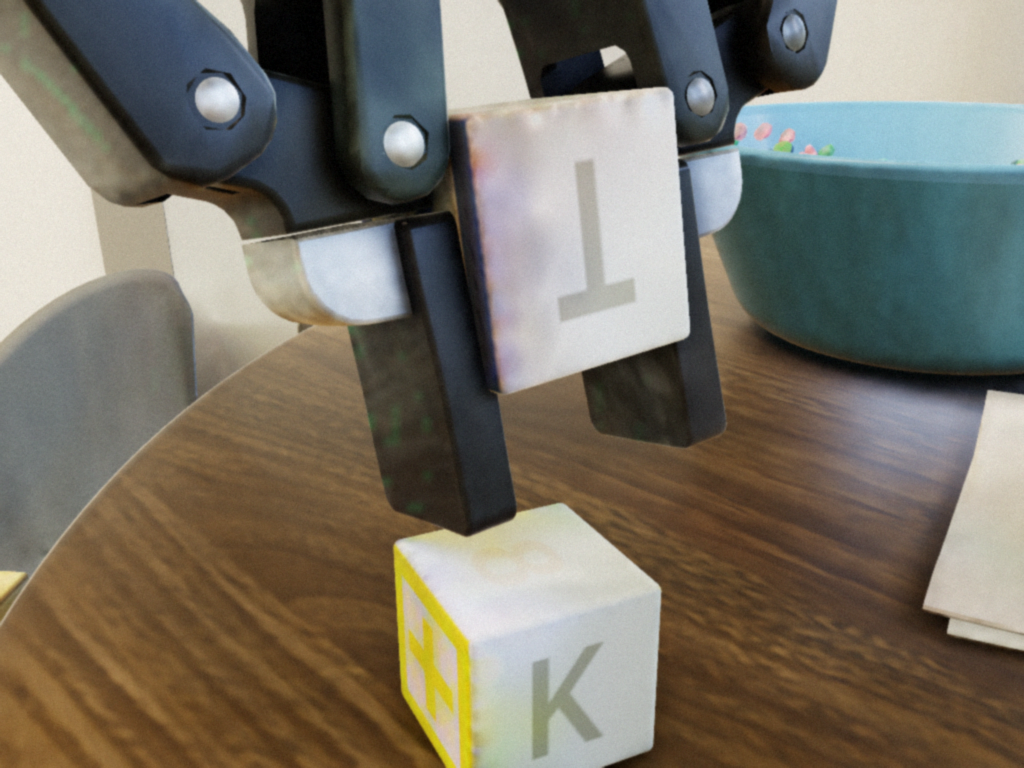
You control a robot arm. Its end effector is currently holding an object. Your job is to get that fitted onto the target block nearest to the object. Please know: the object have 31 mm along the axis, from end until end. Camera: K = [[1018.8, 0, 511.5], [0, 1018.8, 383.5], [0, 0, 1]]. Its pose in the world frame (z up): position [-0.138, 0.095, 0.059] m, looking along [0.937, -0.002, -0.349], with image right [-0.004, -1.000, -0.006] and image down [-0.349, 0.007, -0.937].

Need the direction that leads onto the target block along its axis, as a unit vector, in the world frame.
[0.00, 0.00, -1.00]
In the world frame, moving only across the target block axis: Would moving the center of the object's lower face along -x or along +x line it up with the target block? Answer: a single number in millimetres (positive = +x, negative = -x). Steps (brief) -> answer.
Move right ≈ -1.4 mm, along [-0.02, -1.00, 0.00]
Move farther from the camera ≈ 3.6 mm, along [1.00, -0.02, 0.00]
x: -1.4 × -0.02 + 3.6 × 1.0 = 3.6 mm
Answer: 3.6
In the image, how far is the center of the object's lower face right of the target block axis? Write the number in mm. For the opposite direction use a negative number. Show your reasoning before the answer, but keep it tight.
Lower end at (532, 348), target block at (522, 560)
Gap along the axis ≈ 33.5 mm
Pushed straight on, it lands at (532, 574)
Its miss has a component of 9.9 px right
Scale that way ≈ 7.0 px/mm
Offset = 9.9 / 7.0 = 1.4 mm
Answer: 1.4
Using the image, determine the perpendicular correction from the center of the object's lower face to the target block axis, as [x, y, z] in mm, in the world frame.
[3.7, 1.4, 0.0]
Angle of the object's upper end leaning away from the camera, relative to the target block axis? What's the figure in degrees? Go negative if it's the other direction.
4
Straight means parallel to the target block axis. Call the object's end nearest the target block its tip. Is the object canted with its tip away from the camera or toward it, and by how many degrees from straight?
Tip toward the camera, 4°
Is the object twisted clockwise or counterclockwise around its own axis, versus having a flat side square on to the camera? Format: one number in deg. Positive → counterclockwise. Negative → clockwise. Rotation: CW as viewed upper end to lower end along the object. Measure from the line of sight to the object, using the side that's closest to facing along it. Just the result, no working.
34
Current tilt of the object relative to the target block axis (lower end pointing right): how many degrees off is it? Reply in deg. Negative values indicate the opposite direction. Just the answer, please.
6
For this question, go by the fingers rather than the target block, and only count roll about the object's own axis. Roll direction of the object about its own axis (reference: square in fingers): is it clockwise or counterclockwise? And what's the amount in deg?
clockwise, 1°
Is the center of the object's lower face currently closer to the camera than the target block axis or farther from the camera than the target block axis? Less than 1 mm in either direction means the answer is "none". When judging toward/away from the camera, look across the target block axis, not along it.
closer
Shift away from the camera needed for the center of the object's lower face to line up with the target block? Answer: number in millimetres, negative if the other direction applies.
3.6
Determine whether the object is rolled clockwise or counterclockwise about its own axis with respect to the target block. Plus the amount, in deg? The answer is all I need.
counterclockwise, 9°
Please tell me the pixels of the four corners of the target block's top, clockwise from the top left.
(390, 538), (563, 498), (665, 585), (468, 641)
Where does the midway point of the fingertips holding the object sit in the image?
(559, 477)
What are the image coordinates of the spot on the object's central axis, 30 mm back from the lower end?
(506, 110)
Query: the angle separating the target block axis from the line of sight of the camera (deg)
60°
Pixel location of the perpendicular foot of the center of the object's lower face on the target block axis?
(521, 339)
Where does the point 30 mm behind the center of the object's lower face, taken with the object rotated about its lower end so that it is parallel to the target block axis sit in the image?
(532, 110)
